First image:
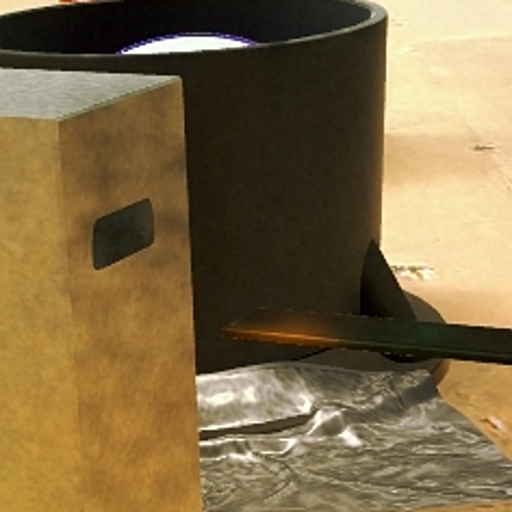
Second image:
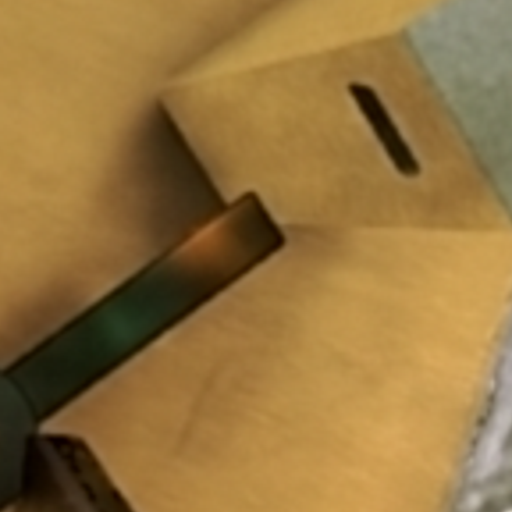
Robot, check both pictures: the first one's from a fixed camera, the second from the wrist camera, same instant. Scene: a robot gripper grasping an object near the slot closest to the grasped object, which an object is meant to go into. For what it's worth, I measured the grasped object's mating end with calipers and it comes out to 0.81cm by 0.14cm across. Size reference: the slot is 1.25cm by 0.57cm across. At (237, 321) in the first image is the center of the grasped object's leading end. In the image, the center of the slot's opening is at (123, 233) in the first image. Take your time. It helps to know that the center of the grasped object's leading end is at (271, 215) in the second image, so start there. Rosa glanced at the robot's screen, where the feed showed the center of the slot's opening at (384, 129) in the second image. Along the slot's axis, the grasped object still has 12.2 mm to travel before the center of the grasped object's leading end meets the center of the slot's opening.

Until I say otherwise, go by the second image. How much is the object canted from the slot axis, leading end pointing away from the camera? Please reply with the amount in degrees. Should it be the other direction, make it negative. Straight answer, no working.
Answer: 2

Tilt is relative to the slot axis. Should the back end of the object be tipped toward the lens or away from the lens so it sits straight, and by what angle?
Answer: Away from the lens, 2°

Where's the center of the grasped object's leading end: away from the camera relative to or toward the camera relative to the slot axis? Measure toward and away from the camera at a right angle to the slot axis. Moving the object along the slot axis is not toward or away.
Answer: Away

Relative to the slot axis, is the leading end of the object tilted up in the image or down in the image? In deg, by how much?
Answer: Up, 2 degrees

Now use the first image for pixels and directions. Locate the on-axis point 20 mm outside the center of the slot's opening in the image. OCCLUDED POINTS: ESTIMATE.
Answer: (286, 250)

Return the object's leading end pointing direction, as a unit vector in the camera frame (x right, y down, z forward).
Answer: [-0.82, -0.08, 0.56]

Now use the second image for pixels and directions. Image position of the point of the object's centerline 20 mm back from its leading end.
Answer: (134, 317)

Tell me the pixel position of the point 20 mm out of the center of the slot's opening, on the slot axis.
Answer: (231, 236)

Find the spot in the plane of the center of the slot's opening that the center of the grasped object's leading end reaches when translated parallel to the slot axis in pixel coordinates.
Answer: (359, 153)

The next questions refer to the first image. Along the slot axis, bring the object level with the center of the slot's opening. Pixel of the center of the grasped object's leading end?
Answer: (142, 308)
